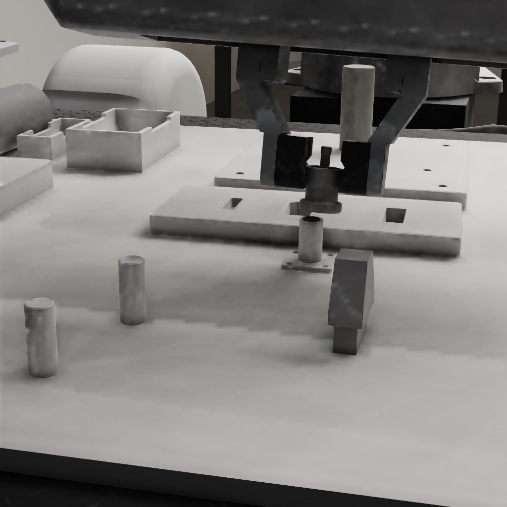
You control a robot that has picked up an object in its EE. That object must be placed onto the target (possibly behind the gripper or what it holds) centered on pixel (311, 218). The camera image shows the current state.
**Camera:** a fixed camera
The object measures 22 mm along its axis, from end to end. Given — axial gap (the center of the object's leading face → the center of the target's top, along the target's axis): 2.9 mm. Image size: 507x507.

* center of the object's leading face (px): (320,210)
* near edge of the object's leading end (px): (320,213)
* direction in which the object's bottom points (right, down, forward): [-0.09, 0.98, 0.17]
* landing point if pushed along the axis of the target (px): (319,218)
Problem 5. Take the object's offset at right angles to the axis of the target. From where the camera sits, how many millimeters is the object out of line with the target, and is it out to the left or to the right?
2.9 mm, to the right
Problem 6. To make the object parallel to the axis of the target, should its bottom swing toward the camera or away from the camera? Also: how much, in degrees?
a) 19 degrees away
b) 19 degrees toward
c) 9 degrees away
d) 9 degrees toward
c
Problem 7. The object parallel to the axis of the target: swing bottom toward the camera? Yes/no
no
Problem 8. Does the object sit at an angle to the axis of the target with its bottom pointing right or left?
left
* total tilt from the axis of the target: 9 degrees
